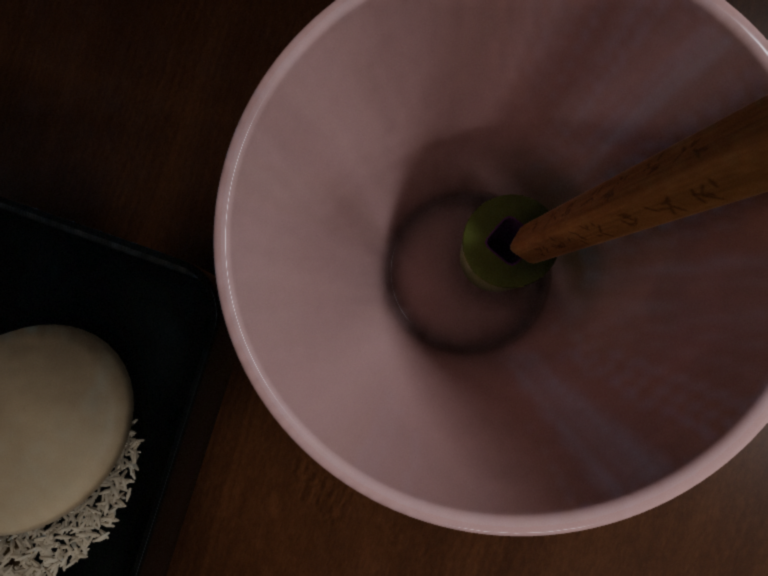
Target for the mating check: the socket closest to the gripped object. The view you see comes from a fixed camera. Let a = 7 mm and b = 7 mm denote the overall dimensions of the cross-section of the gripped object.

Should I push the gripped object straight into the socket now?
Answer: Not yet. Tilt the gripped object's rear end 15° to the left and 3° toward the bottom of the picture, pivoting on its bottom. Roll it 10° clockwise, as seen from its rear end. Move the gripped object 2.8 mm to the left and 1.8 mm toward the top of the picture. Then push it straight in.

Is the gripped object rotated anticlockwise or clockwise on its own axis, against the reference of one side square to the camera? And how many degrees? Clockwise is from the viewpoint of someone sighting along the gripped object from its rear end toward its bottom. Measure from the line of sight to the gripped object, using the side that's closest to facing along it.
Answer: anticlockwise, 35°

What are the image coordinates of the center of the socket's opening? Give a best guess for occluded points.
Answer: (510, 240)

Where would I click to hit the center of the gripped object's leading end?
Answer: (527, 244)

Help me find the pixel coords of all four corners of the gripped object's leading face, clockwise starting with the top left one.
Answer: (521, 223), (548, 240), (533, 266), (506, 249)

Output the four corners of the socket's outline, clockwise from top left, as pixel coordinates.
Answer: (508, 214), (537, 238), (512, 266), (483, 242)

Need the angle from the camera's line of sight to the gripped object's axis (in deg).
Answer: 27°

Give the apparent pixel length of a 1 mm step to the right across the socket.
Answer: 4.4

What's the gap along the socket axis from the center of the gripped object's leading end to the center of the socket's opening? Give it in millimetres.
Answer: Can't tell exactly from nearly end-on: probably 1 to 12 mm. A look from the side would settle it.

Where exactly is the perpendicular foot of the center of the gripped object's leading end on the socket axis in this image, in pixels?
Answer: (514, 237)

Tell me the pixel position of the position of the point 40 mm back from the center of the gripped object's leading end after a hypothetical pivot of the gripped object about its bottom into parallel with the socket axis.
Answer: (586, 199)

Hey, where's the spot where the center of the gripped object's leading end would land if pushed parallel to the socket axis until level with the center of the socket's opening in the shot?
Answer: (523, 248)
